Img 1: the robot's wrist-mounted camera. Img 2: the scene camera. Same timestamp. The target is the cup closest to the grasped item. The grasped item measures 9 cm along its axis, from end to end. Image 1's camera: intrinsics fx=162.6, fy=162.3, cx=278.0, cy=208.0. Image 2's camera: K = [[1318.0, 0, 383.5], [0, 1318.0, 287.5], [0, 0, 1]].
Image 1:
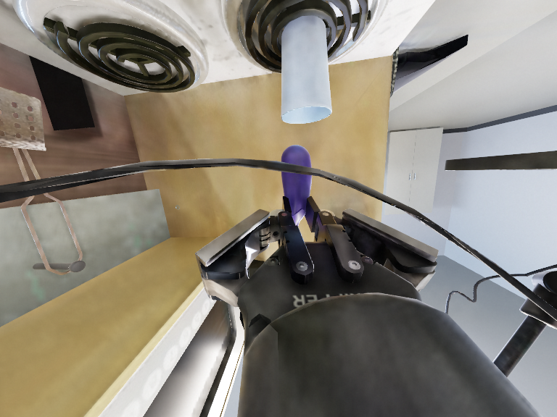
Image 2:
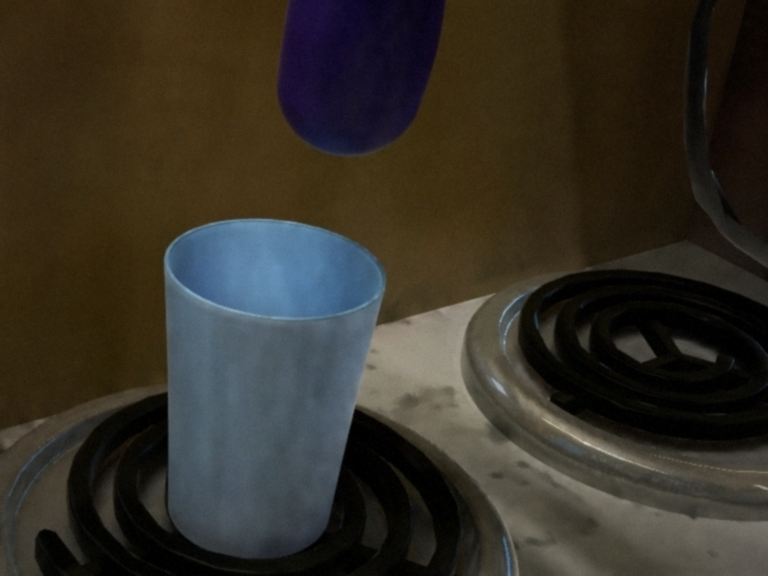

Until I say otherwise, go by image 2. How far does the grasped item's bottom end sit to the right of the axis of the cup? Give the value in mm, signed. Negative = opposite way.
9.8
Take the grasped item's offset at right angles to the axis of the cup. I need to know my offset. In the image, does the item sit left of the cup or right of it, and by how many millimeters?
Right of it, 9.8 mm
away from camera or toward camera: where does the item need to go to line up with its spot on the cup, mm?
toward camera, 7.1 mm
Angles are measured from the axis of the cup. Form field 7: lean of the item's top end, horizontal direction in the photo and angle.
Right, 3°
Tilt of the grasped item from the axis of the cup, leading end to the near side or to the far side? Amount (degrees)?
far side, 3°
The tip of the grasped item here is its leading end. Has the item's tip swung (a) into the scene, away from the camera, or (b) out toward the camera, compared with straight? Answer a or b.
a
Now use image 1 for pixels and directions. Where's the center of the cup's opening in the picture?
(305, 116)
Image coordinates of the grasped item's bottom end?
(294, 145)
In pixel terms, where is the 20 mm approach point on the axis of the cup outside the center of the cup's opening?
(306, 138)
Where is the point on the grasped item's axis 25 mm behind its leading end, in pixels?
(295, 170)
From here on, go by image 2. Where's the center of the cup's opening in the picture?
(276, 265)
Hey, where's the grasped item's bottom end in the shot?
(336, 149)
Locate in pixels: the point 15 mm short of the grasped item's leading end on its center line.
(348, 85)
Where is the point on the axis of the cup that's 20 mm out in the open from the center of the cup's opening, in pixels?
(286, 181)
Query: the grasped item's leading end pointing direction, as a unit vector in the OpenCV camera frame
[-0.19, 0.85, 0.50]
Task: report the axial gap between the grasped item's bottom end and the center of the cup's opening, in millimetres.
25.8 mm
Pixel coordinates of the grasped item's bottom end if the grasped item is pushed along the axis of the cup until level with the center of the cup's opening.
(322, 257)
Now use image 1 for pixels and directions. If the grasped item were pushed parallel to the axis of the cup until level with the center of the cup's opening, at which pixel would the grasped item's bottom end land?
(293, 117)
